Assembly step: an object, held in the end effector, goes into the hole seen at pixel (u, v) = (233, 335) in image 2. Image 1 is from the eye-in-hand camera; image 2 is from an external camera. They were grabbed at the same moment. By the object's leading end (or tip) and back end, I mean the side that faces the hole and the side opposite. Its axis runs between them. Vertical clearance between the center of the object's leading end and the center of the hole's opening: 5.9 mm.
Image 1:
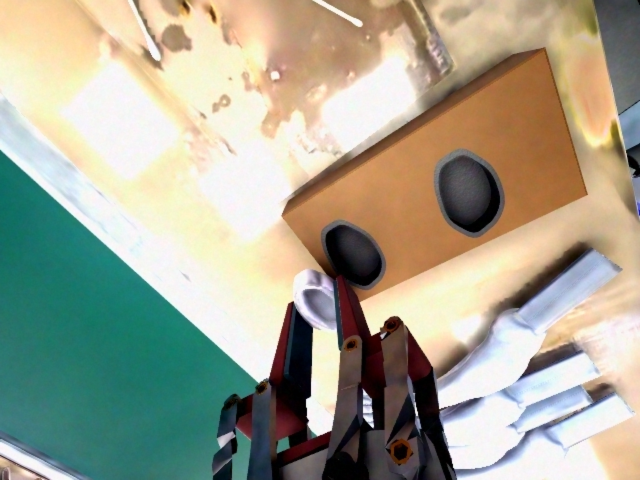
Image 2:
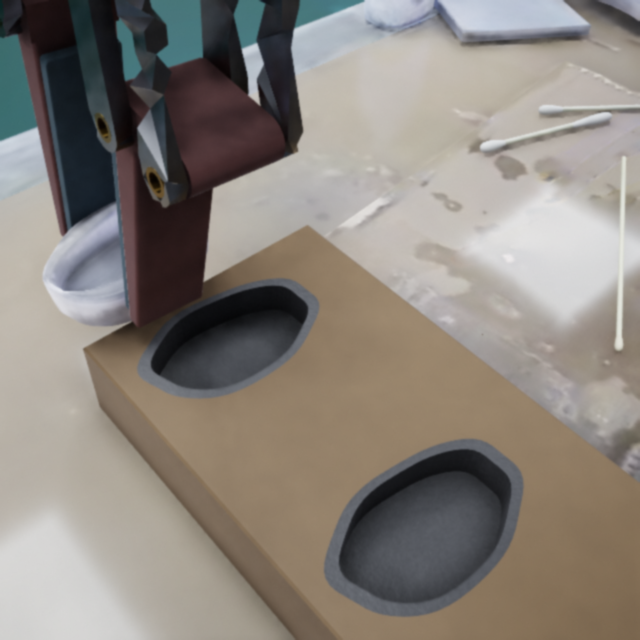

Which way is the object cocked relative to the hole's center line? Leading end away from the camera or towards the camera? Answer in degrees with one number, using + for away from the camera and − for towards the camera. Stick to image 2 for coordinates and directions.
8
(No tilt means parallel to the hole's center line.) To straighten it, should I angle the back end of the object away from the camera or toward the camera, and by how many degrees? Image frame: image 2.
Away from the camera, 8 degrees
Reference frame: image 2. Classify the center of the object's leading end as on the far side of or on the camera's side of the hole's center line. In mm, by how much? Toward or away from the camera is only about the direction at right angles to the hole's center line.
Far side, 23.1 mm
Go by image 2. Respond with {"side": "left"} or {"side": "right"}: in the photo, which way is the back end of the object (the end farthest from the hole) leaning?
{"side": "left"}
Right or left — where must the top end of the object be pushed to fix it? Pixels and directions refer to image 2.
It must be pushed to the right.
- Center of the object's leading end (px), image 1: [321, 294]
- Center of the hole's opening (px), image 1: [354, 256]
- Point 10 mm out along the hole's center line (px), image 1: [355, 264]
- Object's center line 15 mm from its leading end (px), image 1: [323, 309]
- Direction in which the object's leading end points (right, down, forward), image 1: [-0.09, -0.50, 0.86]
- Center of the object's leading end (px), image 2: [136, 274]
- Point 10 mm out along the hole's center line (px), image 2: [232, 311]
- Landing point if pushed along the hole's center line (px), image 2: [138, 288]
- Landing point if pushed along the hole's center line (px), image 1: [321, 288]
